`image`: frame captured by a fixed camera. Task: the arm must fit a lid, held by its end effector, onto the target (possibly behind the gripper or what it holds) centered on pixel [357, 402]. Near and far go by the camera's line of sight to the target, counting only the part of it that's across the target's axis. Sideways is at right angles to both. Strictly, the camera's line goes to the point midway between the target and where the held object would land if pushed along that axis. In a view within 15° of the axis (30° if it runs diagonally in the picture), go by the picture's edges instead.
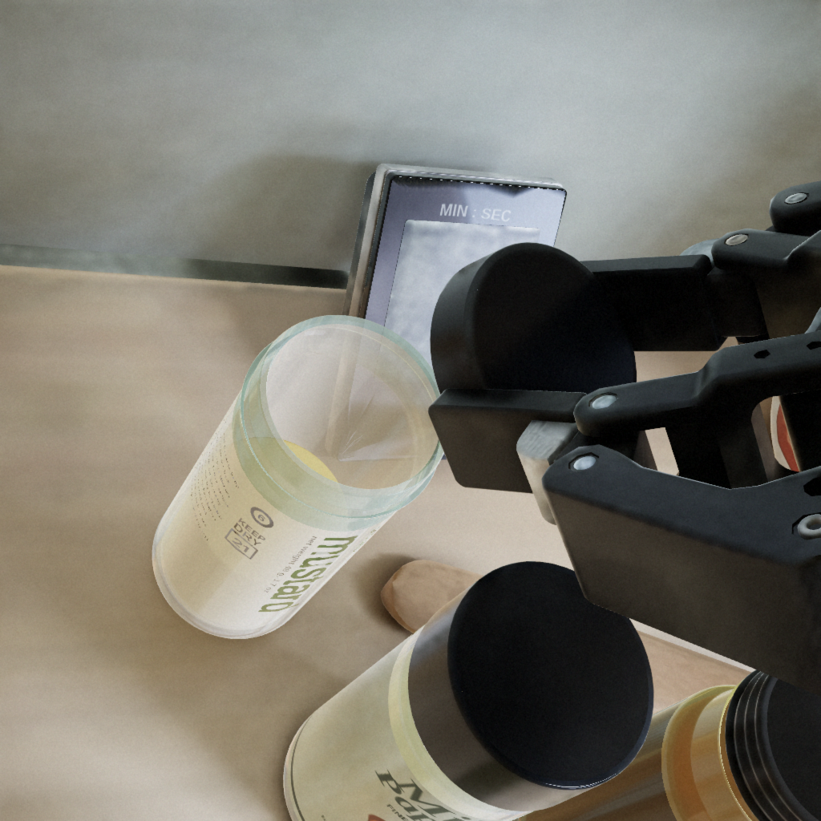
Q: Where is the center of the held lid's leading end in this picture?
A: (519, 365)
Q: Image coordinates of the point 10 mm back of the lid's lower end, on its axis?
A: (549, 352)
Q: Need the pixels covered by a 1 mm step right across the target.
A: 4.5
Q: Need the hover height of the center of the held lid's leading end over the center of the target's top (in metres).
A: 0.014
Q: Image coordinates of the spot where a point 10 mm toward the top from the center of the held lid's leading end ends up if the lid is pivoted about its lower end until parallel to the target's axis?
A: (540, 343)
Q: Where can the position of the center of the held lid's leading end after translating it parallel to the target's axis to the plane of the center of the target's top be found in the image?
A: (492, 393)
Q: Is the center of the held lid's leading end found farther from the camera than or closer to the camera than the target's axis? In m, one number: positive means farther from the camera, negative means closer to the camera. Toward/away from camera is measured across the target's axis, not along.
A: 0.028
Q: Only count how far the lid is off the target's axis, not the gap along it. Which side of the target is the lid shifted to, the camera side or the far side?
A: The far side, 28 mm.
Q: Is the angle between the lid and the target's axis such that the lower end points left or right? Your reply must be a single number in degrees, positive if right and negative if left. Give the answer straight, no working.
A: -16
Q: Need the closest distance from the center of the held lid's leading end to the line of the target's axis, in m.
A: 0.035
